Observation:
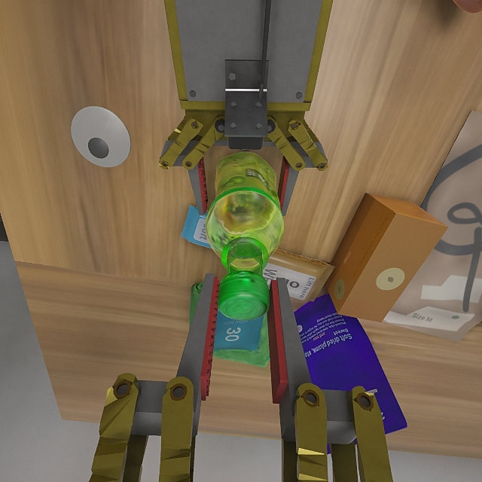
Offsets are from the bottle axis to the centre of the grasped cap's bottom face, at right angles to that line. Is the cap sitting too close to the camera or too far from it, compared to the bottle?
Too far

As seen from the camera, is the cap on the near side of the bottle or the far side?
far

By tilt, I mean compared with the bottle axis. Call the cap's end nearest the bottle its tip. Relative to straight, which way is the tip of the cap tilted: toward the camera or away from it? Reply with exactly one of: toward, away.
toward

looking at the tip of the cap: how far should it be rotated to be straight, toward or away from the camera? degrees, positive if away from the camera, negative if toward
+17°
